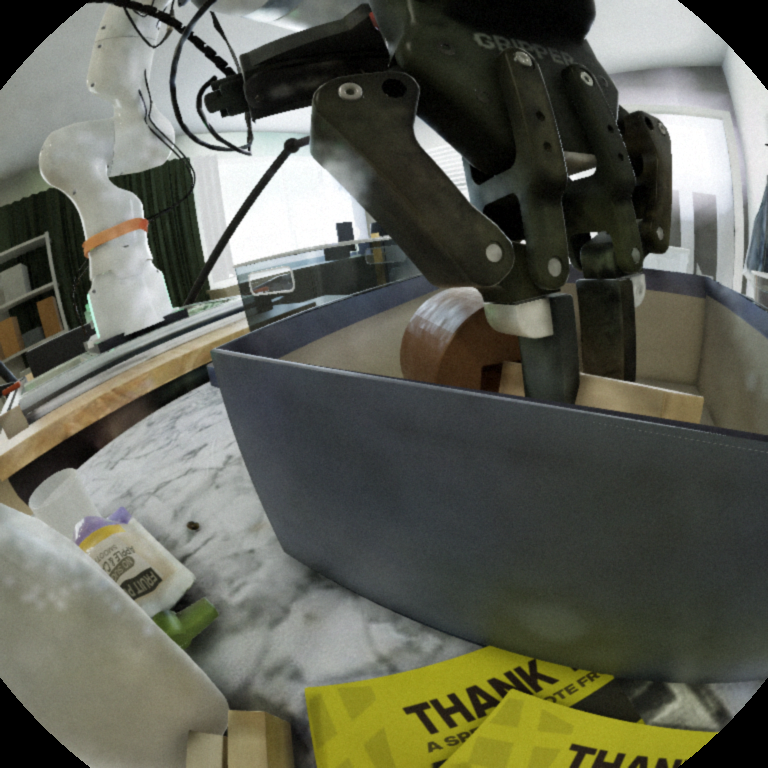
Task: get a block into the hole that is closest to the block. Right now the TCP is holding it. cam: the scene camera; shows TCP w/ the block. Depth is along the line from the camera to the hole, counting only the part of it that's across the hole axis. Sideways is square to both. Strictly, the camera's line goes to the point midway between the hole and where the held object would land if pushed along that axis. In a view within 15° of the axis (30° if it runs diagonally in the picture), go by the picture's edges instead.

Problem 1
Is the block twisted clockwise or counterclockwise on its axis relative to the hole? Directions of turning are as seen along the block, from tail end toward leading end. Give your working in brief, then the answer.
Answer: Across its leading end, its midline runs from (522,398) to (526,364)
Matched to the hole, that would run from (525,397) to (523,364)
So it's rolled about 13° clockwise
So: clockwise
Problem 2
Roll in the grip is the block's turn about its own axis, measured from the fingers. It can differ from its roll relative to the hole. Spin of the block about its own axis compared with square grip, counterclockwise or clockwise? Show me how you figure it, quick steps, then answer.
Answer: Across its leading end, its midline runs from (522,398) to (526,364)
Square in the fingers, that would run from (527,397) to (521,364)
So it's rolled about 22° clockwise
So: clockwise
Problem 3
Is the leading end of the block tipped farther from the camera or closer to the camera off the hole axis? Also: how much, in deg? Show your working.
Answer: If it were straight, the block would be seen about 45° from end-on
It's seen about 36° from end-on
Its tail end leans 45 - 36 = 9° closer to the camera, so its leading end points farther from the camera
So: 9° farther
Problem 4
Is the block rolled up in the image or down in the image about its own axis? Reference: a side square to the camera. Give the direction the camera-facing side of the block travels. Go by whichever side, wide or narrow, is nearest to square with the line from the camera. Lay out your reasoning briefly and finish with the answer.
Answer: Across its leading end, its midline runs from (522,398) to (526,364)
Square to the camera, that would run from (520,397) to (528,364)
So it's rolled about 6° down in the image
So: down
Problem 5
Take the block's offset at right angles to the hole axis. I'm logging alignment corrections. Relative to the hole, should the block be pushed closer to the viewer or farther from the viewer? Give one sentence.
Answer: It should be pushed closer to the viewer.
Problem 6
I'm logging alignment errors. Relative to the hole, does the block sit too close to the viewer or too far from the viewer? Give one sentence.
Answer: It sits too far from the viewer.
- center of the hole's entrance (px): (506,379)
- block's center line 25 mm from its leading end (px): (562,390)
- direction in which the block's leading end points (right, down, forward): [-0.19, -0.15, 0.97]
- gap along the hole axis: 5.8 mm
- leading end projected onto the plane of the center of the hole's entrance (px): (516,376)
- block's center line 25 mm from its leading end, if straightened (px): (563,405)
